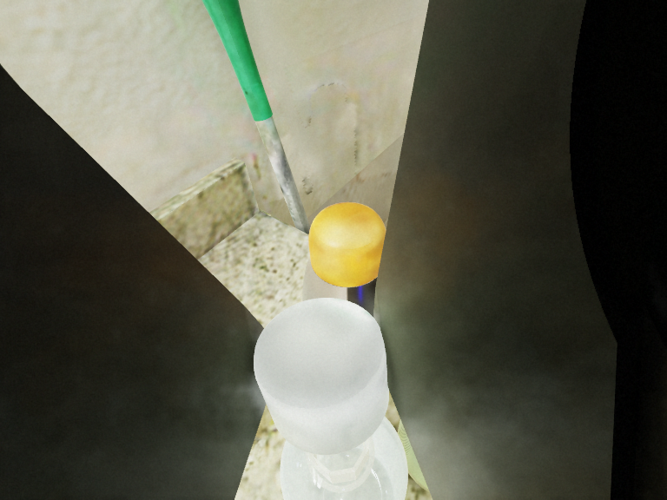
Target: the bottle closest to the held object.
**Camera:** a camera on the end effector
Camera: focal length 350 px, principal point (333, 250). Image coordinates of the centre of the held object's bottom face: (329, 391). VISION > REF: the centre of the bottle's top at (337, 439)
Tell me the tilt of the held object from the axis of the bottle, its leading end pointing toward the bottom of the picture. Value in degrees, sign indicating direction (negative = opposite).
10.2
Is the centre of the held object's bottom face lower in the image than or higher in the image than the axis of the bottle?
lower
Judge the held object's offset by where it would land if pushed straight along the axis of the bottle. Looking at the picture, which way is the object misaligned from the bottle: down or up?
Down
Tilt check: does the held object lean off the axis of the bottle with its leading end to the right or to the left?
right
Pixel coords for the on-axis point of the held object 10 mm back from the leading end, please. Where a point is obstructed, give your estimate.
(323, 368)
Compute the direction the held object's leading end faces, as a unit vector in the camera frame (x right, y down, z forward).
[0.12, 0.78, 0.61]
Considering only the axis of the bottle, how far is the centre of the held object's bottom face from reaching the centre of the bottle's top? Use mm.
Hard to tell from nearly end-on: probably 47 to 63 mm. A side view would settle it.
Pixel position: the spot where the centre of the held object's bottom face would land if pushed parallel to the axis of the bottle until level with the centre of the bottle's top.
(340, 447)
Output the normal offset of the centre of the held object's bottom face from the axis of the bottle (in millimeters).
2.9
